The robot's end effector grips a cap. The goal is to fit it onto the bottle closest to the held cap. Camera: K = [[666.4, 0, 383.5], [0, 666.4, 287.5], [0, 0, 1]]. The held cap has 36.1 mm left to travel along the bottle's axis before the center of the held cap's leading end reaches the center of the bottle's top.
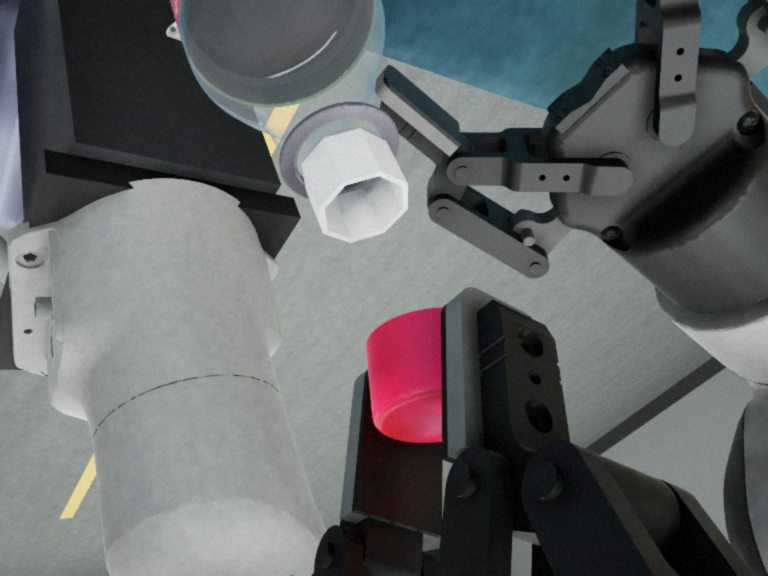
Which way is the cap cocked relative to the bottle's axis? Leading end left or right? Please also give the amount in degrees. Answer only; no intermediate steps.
right, 14°

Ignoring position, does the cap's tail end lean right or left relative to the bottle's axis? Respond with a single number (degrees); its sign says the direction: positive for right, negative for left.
-14

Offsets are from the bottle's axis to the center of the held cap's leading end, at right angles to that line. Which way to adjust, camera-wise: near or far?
Near.

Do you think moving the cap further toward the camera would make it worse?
No
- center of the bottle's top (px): (364, 209)
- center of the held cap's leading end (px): (430, 341)
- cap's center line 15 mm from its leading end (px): (439, 402)
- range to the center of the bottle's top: 16.6 cm
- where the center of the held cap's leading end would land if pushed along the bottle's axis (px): (378, 228)
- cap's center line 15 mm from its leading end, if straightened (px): (455, 397)
